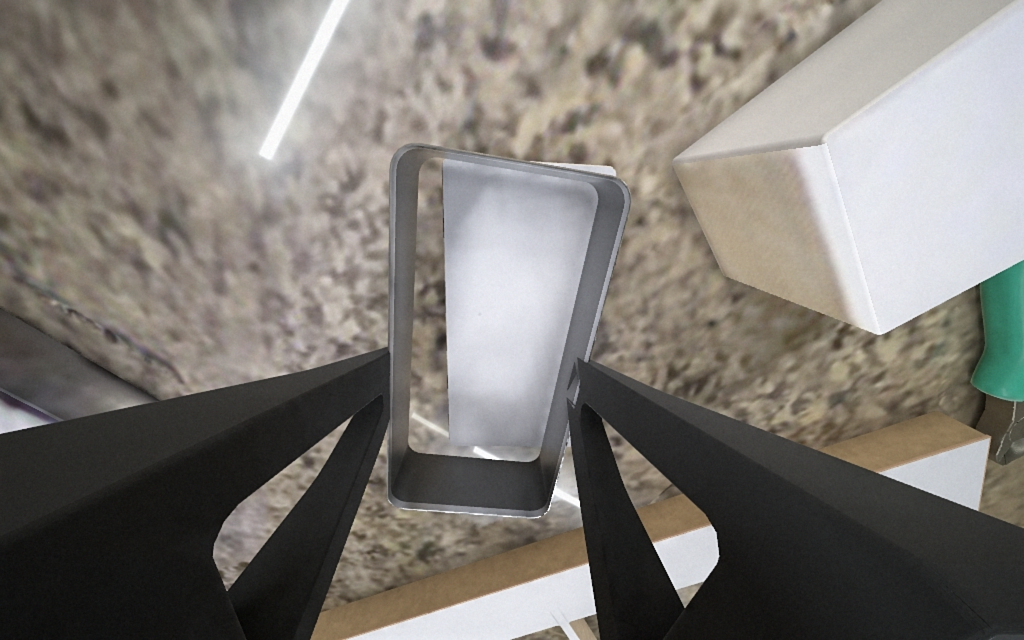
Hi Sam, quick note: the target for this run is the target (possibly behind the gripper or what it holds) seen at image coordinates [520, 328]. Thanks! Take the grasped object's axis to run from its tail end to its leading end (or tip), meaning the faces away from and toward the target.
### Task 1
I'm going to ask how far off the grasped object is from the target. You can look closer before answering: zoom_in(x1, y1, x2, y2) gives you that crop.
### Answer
zoom_in(210, 0, 840, 630)
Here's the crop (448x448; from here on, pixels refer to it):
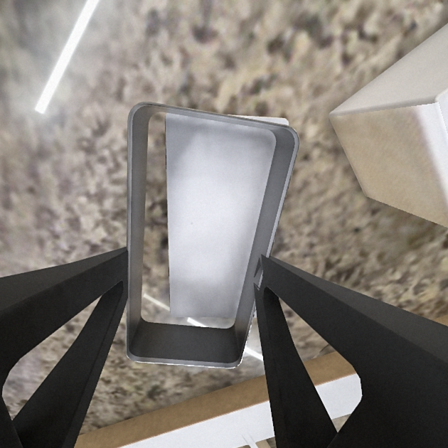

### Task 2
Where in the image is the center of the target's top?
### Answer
(220, 233)

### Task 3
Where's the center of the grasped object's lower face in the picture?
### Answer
(199, 240)

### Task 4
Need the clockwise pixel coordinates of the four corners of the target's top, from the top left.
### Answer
(163, 109), (291, 117), (259, 318), (168, 317)

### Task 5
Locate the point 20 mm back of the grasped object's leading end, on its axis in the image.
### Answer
(197, 262)

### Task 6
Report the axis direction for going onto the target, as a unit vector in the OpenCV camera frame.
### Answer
[-0.04, -0.37, 0.93]

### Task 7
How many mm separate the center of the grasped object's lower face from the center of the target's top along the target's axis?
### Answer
3 mm

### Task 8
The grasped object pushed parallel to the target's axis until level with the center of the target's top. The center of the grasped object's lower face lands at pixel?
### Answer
(199, 238)

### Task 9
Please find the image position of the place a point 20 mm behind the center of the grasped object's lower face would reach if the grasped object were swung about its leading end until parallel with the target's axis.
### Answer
(198, 262)

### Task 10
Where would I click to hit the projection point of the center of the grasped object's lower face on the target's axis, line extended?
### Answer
(220, 235)

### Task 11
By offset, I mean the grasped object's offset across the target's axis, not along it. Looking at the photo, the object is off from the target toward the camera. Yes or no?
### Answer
No

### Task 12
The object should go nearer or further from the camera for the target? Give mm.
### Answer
Nearer, 2 mm.

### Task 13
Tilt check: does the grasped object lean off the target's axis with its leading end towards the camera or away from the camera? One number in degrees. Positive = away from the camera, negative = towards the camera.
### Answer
0

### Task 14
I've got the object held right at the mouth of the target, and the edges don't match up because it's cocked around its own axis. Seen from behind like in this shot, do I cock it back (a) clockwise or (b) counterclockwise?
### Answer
b

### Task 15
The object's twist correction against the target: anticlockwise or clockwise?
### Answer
The twist correction is anticlockwise.

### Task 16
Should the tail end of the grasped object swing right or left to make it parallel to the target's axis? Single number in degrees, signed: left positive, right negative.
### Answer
0

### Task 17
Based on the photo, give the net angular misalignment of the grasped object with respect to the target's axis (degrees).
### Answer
0 degrees
